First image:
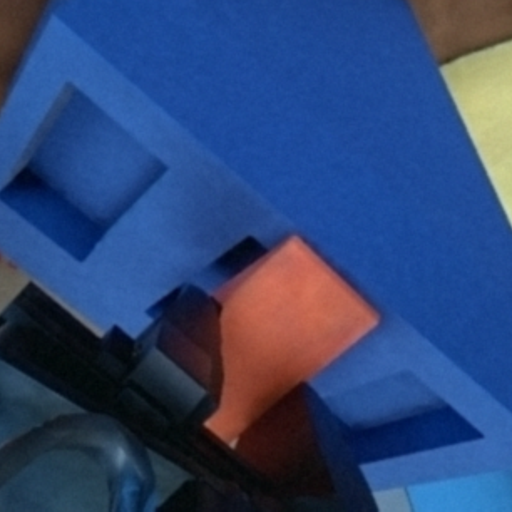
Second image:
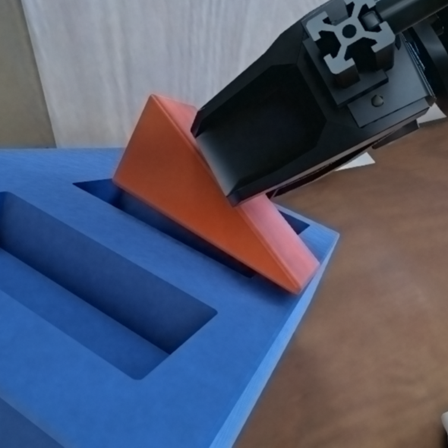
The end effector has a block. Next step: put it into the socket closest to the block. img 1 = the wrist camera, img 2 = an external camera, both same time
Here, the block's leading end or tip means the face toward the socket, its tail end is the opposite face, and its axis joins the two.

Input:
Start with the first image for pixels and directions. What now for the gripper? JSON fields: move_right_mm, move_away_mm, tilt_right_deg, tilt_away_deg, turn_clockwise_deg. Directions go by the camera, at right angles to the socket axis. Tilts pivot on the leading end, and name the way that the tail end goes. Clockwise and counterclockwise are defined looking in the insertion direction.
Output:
{"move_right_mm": -8.6, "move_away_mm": 10.7, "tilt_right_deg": 1, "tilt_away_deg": 5, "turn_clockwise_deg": 0}
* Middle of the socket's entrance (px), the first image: [233, 312]
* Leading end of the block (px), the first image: [265, 318]
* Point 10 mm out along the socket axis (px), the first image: [217, 340]
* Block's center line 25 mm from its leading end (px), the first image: [227, 395]
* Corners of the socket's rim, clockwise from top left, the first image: [143, 311], [249, 234], [342, 313], [219, 371]
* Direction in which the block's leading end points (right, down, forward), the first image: [0.35, -0.58, 0.73]
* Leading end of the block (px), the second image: [216, 228]
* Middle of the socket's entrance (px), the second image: [179, 219]
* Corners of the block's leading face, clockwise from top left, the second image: [109, 182], [158, 178], [316, 271], [298, 299]
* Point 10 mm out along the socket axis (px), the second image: [190, 188]
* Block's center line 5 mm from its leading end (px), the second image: [224, 213]
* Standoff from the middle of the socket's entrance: 4.1 mm
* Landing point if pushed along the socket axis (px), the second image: [211, 241]
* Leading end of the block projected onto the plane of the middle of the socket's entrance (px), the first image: [271, 307]
